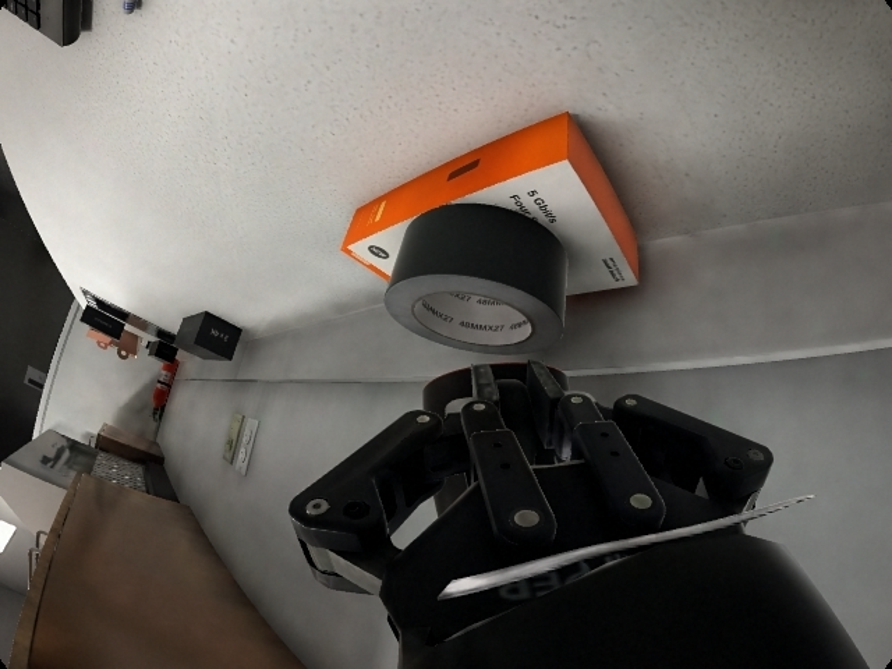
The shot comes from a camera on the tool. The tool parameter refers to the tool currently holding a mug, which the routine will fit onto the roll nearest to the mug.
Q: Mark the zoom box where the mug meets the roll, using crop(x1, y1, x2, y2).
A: crop(300, 110, 690, 500)
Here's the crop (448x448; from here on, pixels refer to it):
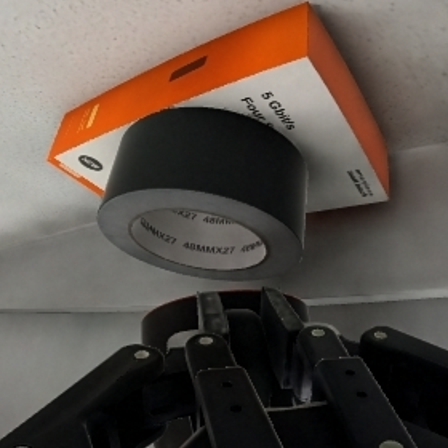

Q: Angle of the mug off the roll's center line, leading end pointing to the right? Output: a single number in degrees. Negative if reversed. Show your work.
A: Leading end at (224, 320)
10 mm back along its center line: (226, 338)
If it were straight, that would be at (221, 338)
The difference has a component of 4.6 px to the right
At about 1.92 px/mm, that's 4.6 / 1.92 = 2.4 mm
Its back end leans asin(2.4 / 10) = 14° that way, so its leading end points to the left
Answer: -14

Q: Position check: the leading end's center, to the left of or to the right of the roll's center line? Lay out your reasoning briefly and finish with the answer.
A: Leading end at (224, 320), roll at (198, 244)
Gap along the axis ≈ 40.6 mm
Pushed straight on, it lands at (236, 250)
Its miss has a component of 38.8 px to the right
Scale that way ≈ 1.79 px/mm
Offset = 38.8 / 1.79 = 21.7 mm
Answer: Right

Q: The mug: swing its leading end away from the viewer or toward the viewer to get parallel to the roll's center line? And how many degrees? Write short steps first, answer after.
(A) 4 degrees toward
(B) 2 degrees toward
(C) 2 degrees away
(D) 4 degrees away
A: If it were straight, the mug would be seen about 76° from end-on
It's seen about 72° from end-on
Its back end leans 76 - 72 = 4° toward the viewer, so its leading end points away from the viewer
Answer: A
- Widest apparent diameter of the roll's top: 210 px
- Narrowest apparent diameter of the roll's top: 85 px
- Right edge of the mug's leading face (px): (304, 315)
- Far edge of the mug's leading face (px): (219, 342)
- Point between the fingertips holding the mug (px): (239, 315)
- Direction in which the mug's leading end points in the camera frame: [-0.04, -0.90, 0.44]
